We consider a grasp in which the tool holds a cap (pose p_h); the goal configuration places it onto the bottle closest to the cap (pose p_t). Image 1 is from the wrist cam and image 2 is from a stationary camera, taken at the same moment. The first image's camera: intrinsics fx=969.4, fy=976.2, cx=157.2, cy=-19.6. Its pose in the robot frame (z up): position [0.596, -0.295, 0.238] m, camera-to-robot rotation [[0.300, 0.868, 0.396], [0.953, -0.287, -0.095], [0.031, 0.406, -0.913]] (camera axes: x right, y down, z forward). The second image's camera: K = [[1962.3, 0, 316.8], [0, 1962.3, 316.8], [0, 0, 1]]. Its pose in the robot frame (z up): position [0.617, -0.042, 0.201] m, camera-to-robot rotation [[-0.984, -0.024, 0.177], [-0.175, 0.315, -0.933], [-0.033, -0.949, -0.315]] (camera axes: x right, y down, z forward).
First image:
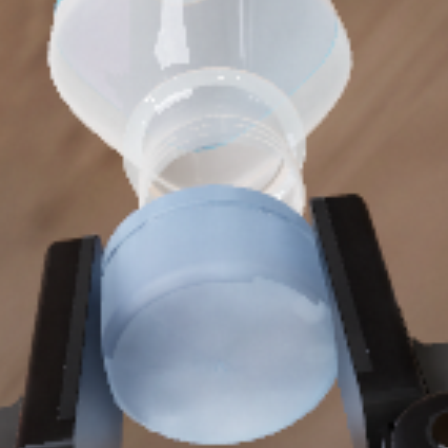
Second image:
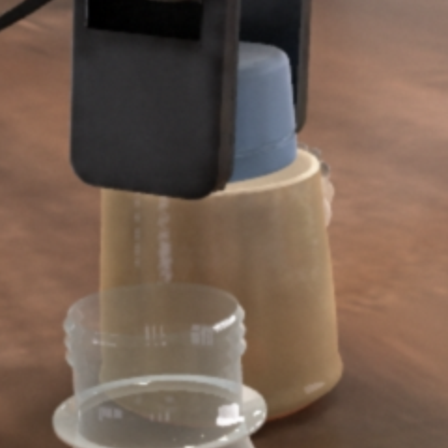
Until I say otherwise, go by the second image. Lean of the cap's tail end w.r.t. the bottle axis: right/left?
Left

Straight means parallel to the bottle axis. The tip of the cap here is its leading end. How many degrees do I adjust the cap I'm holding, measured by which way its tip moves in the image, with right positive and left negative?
-2°

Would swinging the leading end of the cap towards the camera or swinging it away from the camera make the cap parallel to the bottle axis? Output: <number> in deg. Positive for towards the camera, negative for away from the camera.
-1

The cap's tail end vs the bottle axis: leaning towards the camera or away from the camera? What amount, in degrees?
1 deg away

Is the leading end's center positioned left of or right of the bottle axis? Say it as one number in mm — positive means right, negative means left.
6.8
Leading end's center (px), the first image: [211, 273]
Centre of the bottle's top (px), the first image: [222, 207]
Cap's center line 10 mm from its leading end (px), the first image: [218, 329]
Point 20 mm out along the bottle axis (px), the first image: [235, 295]
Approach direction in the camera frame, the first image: [-0.03, -0.41, 0.91]
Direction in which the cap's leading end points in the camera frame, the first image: [-0.03, -0.44, 0.90]
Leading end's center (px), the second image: [191, 165]
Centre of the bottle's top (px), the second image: [153, 311]
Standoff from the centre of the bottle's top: 22.0 mm
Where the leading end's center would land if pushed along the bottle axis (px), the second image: [199, 308]
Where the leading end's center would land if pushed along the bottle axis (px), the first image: [200, 178]

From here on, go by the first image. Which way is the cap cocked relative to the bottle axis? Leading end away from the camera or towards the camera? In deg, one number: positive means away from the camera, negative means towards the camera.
-2

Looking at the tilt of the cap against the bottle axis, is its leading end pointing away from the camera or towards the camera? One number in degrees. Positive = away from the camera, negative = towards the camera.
-2

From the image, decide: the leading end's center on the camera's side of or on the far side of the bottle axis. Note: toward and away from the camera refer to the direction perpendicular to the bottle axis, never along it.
Camera's side

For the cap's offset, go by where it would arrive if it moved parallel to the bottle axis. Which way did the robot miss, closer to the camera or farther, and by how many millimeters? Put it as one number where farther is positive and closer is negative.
-6.2 mm
